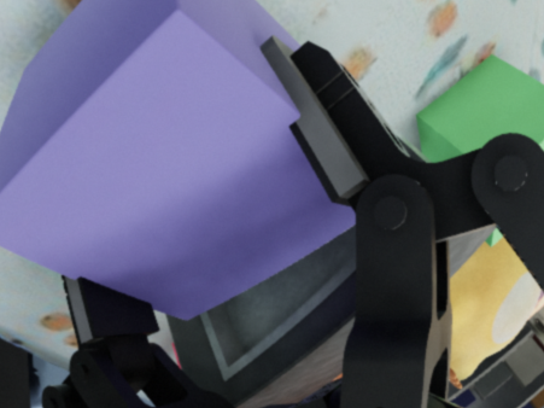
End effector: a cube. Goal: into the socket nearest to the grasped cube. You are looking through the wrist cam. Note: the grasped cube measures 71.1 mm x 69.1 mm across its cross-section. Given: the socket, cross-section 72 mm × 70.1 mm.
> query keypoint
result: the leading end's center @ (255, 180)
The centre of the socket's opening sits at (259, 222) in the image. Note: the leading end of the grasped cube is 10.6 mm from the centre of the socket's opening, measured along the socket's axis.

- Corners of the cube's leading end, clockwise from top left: (172, 165), (308, 53), (393, 199), (186, 321)
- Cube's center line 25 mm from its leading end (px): (200, 143)
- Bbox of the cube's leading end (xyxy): [172, 53, 393, 321]
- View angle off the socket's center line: 47°
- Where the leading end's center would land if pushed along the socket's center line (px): (277, 189)
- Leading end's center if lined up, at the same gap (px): (237, 214)
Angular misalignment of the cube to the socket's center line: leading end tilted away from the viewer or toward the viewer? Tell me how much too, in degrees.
Away, 1°
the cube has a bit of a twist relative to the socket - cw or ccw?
cw
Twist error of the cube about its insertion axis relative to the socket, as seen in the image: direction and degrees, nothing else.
clockwise 12°
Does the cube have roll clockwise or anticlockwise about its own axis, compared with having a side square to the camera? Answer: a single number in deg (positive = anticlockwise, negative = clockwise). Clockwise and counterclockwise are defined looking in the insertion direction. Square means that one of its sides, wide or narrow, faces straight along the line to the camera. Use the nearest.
-29
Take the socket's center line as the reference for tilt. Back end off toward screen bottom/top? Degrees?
Toward screen top, 8°
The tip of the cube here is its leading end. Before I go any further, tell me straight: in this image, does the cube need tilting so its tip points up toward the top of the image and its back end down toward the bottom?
Yes
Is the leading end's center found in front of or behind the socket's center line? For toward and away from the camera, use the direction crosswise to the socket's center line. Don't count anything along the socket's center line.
In front
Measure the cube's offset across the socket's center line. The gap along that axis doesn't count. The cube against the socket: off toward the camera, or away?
toward the camera
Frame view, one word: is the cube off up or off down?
up
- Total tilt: 8°
